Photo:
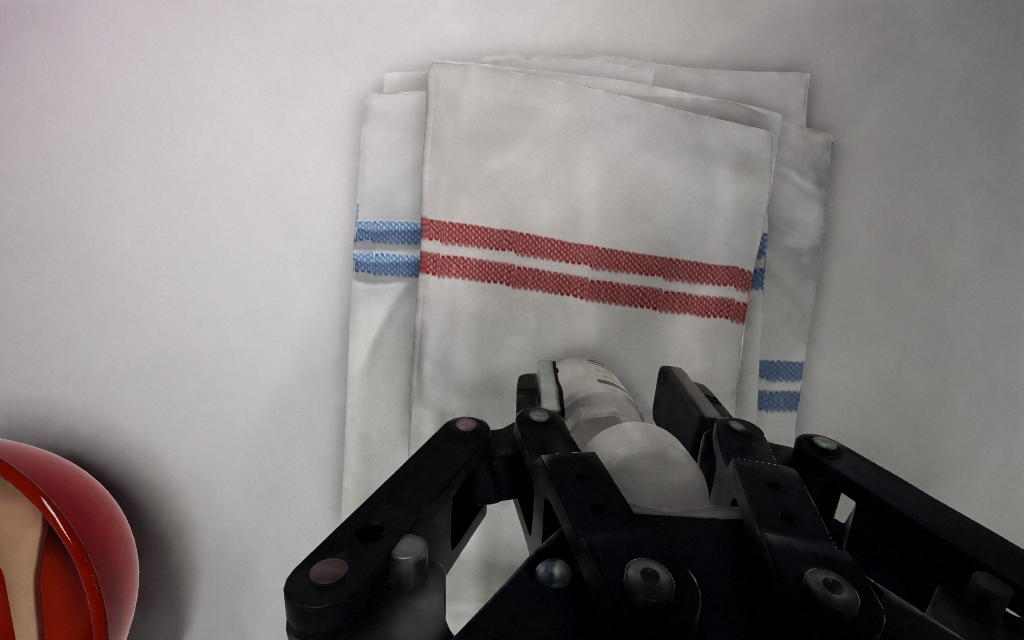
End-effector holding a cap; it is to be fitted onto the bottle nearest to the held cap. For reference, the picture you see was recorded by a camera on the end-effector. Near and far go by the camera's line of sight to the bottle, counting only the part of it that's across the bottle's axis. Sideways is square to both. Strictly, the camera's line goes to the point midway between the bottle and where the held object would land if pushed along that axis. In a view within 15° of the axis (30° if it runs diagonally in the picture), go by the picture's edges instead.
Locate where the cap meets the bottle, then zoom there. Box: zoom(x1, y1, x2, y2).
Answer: zoom(550, 380, 780, 610)
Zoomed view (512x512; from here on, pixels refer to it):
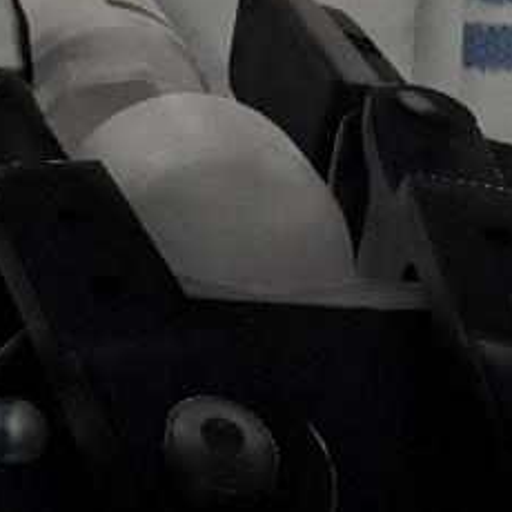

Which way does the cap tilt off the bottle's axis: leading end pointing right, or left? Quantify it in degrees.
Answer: left, 3°

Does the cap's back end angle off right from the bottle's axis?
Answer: yes
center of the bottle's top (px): (119, 161)
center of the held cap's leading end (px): (185, 237)
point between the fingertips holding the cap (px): (118, 18)
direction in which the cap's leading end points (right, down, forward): [0.00, 0.03, 1.00]
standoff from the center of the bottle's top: 30.1 mm
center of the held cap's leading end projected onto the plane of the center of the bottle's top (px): (135, 152)
